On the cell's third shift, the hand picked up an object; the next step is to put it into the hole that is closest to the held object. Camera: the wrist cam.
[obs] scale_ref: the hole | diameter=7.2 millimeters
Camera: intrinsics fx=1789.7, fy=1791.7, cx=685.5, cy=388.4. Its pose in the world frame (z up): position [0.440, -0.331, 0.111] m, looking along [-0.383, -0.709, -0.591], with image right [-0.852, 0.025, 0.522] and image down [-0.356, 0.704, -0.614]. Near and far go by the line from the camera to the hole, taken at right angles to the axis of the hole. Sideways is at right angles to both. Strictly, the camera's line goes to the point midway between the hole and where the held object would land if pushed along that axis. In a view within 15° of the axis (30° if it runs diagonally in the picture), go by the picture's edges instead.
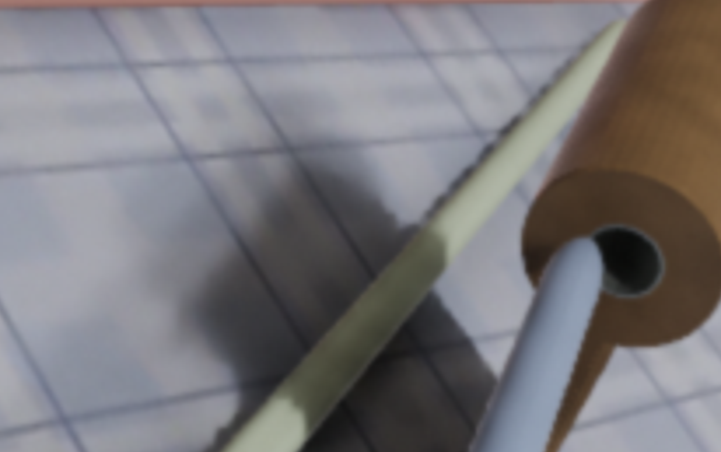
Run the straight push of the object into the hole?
No. Swing the object's rear end 2° left, pivoting on its leading end. Shift the object 4 mm right and 2 mm to the far side. Then guide it straight in.
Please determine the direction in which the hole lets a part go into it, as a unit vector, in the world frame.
[-0.26, -0.97, 0.00]
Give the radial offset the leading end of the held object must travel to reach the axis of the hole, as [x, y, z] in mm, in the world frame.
[-3.8, 1.0, -0.9]
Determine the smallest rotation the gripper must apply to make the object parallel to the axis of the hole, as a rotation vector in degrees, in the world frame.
[0, 0, -2]
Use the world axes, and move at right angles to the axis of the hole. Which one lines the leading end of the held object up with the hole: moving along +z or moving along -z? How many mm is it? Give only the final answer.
-z, 1 mm
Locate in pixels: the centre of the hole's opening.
[622, 261]
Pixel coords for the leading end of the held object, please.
[586, 243]
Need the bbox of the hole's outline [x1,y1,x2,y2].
[584, 228, 660, 294]
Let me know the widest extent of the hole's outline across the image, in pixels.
78 px
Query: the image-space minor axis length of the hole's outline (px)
64 px
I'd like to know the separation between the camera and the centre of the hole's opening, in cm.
16.7 cm
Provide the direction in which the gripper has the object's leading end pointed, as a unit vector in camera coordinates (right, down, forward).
[0.16, -0.60, 0.78]
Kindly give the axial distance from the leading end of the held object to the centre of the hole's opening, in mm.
2 mm
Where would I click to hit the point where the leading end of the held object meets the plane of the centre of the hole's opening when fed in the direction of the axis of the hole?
[591, 231]
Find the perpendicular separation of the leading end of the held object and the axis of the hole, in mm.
4 mm
